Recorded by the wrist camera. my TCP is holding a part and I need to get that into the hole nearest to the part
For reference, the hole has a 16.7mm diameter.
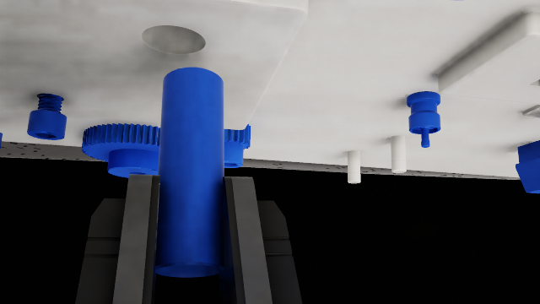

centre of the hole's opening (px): (173, 40)
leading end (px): (193, 82)
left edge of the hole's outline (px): (141, 37)
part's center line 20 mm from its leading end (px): (191, 152)
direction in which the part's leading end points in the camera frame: [-0.04, -0.91, 0.41]
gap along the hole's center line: 11.9 mm
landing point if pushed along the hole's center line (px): (196, 40)
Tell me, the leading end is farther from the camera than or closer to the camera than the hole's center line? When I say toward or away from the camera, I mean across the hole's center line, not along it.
closer
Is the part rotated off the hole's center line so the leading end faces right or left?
left
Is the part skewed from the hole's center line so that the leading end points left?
yes
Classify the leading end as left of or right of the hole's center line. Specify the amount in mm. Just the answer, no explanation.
6.0 mm right
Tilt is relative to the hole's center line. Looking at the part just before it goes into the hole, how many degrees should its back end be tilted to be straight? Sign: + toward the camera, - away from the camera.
-11°
